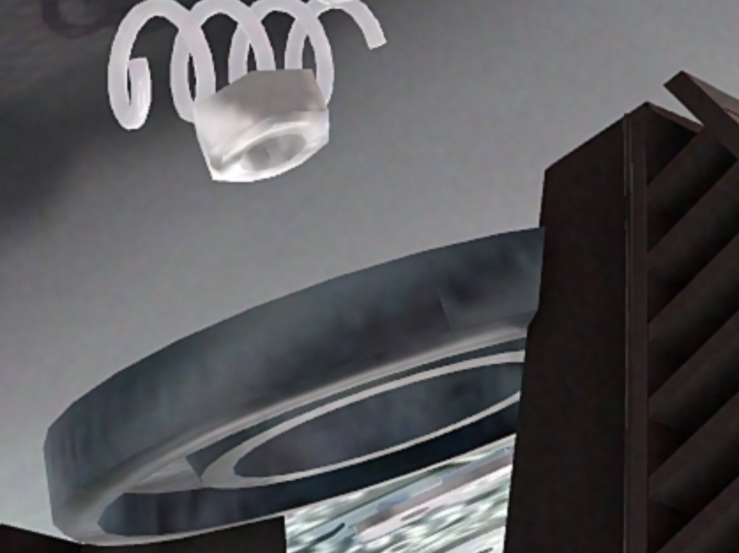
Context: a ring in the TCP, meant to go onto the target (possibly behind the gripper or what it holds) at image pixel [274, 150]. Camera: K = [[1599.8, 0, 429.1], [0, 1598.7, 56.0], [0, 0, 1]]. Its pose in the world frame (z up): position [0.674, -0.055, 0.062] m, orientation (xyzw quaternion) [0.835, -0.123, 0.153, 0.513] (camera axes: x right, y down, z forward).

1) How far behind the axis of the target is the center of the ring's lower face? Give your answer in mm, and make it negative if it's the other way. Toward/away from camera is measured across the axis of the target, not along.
7
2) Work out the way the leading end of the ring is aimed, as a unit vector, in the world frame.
[0.08, 0.08, -0.99]
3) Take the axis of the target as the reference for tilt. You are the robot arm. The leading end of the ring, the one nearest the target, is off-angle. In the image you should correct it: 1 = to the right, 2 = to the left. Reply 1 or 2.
2
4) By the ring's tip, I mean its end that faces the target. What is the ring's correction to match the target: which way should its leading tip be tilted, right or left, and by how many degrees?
Left, 5 degrees
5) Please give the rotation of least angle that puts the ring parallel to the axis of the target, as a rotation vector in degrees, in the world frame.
[-4, 4, 0]
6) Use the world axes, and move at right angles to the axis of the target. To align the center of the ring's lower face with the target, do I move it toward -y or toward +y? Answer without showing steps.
+y
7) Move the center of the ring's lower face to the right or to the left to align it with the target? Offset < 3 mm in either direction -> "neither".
neither
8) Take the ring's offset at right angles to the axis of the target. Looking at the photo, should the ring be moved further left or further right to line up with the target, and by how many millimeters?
Further left, 1 mm
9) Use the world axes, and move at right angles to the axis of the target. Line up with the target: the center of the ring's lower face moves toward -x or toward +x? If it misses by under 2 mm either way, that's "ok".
ok
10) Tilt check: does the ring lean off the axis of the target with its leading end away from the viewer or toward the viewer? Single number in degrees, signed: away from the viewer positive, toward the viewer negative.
-4
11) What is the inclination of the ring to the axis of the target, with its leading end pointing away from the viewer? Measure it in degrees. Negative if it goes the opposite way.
-4
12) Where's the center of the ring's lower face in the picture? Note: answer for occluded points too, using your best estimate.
[368, 355]
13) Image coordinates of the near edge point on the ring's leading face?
[335, 276]
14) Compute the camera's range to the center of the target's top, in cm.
11.6 cm
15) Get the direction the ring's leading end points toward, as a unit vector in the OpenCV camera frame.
[-0.31, -0.88, 0.37]
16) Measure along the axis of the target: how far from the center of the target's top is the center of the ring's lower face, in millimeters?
15 mm
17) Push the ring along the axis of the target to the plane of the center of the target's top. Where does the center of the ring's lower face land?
[298, 182]
